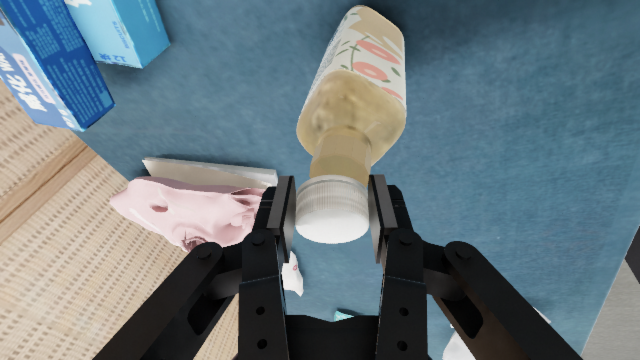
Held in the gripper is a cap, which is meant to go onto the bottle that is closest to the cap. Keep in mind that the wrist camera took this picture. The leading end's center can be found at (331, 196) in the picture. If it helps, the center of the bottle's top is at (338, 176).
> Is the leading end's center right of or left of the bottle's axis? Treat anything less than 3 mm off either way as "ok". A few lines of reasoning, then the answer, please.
Leading end at (331, 196), bottle at (338, 176)
Gap along the axis ≈ 8.6 mm
Pushed straight on, it lands at (334, 185)
Its miss has a component of 2.9 px left
Scale that way ≈ 1.86 px/mm
Offset = 2.9 / 1.86 = 1.6 mm
Answer: ok
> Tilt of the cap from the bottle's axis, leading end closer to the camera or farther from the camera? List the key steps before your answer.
If it were straight, the cap would be seen about 49° from end-on
It's seen about 56° from end-on
Its tail end leans 56 - 49 = 7° farther from the camera, so its leading end points closer to the camera
Answer: Closer
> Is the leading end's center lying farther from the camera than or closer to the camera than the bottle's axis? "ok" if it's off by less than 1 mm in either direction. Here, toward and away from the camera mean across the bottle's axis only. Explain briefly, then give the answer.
Leading end at (331, 196), bottle at (338, 176)
Gap along the axis ≈ 8.6 mm
Pushed straight on, it lands at (334, 185)
Its miss has a component of 9.3 px farther from the camera
Scale that way ≈ 1.29 px/mm
Offset = 9.3 / 1.29 = 7.2 mm
Answer: Farther
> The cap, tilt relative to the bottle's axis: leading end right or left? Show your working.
Leading end at (331, 196)
10 mm back along its center line: (331, 213)
If it were straight, that would be at (328, 211)
The difference has a component of 3.5 px right
At about 1.98 px/mm, that's 3.5 / 1.98 = 1.8 mm
Its tail end leans asin(1.8 / 10) = 10° that way, so its leading end points left
Answer: Left
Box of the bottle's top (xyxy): [309, 153, 369, 197]
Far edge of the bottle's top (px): (334, 196)
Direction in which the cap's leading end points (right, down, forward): [0.02, -0.79, 0.61]
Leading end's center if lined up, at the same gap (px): (336, 188)
